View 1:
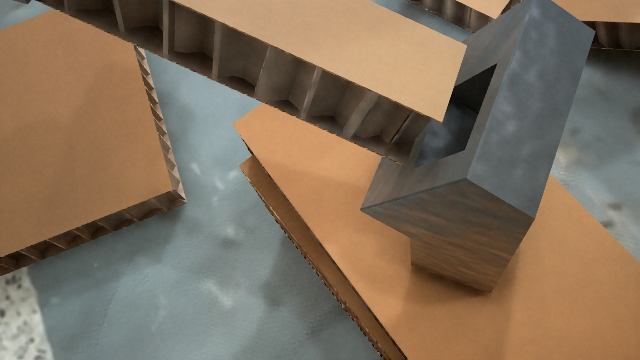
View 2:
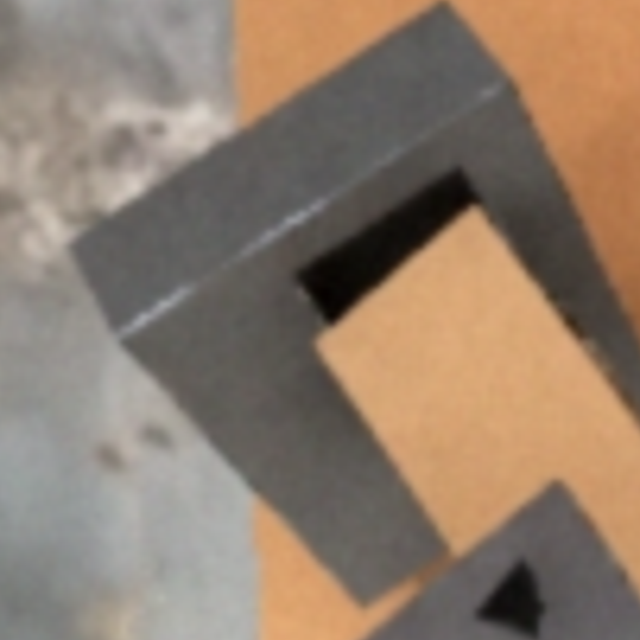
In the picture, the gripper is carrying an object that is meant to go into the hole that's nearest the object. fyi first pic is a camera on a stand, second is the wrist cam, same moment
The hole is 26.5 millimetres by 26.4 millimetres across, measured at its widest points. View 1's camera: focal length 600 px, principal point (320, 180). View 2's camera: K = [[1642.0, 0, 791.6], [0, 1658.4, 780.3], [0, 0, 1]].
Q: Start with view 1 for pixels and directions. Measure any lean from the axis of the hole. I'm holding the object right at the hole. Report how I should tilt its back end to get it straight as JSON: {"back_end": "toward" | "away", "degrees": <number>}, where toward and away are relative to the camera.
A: {"back_end": "toward", "degrees": 10}

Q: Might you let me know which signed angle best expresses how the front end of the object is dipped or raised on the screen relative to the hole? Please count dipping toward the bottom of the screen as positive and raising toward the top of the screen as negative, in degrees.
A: -7°

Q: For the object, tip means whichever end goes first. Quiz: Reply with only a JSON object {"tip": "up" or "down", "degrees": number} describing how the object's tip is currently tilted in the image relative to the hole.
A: {"tip": "up", "degrees": 7}
